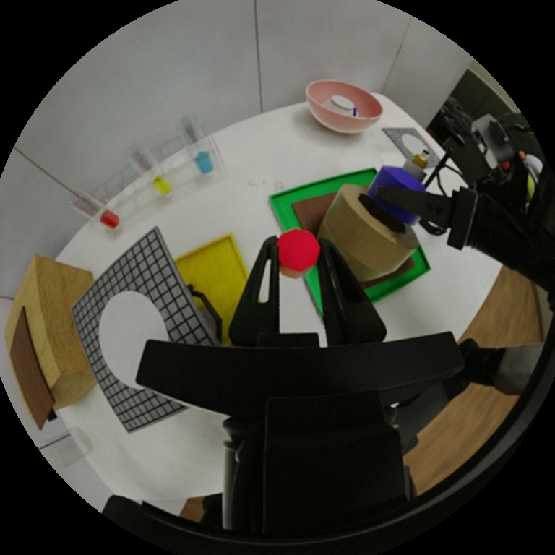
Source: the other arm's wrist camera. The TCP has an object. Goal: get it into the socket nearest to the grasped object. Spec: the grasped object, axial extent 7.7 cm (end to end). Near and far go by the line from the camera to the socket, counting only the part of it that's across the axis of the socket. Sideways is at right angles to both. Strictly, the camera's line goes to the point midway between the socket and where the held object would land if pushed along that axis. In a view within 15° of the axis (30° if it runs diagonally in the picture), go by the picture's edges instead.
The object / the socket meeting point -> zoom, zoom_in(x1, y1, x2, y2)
zoom_in(330, 140, 450, 260)
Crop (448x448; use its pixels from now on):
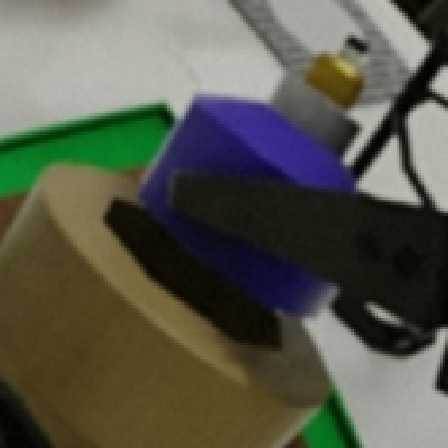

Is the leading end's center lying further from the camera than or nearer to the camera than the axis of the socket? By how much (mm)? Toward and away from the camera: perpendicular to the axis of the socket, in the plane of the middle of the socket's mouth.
Hard to tell from this view: somewhere between 1.0 mm nearer and 11.0 mm further. A closer look or another angle would help.

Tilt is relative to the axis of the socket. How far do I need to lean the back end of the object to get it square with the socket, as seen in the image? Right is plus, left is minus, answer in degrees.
2°

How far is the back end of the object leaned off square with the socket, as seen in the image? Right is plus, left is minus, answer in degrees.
-2°

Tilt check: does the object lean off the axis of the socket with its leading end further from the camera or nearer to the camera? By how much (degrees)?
0°

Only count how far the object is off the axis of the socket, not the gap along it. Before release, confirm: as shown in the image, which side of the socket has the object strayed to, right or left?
Right

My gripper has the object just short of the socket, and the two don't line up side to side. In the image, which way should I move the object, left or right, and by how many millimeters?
Left, 3.3 mm
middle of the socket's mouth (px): [197, 269]
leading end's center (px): [228, 245]
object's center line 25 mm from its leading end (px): [271, 181]
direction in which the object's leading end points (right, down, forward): [-0.28, 0.61, 0.74]
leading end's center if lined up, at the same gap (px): [216, 243]
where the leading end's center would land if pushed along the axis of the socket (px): [209, 271]
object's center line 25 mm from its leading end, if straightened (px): [274, 183]
